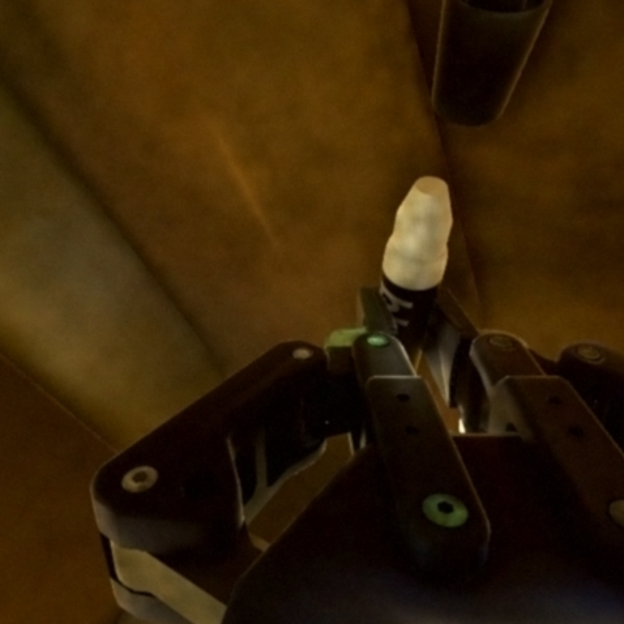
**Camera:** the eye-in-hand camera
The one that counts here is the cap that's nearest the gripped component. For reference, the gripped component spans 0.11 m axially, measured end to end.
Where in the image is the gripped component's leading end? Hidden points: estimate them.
x=431, y=185
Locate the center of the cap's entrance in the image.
x=466, y=104
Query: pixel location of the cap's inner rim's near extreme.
x=462, y=124
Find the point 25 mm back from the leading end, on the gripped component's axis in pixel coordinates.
x=414, y=259
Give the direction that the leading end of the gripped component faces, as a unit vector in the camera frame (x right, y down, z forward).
[0.01, -0.69, -0.72]
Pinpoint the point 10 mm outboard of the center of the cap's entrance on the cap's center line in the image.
x=456, y=142
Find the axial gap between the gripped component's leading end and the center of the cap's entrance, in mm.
21.4
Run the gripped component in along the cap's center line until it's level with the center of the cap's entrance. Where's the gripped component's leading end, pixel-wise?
x=450, y=110
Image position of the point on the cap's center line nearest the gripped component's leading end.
x=446, y=180
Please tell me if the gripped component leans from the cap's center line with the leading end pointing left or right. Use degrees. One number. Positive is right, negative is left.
-1
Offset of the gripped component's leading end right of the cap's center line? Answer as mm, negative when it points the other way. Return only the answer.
-3.1
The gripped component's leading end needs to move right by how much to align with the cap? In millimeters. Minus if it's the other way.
3.1
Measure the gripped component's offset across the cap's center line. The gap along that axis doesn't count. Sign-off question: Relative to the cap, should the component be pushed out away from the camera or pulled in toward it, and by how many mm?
Out away from the camera, 3.1 mm
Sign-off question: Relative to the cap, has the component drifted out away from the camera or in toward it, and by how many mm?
In toward the camera, 3.1 mm
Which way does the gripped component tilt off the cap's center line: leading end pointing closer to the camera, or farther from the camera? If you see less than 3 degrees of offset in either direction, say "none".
Farther
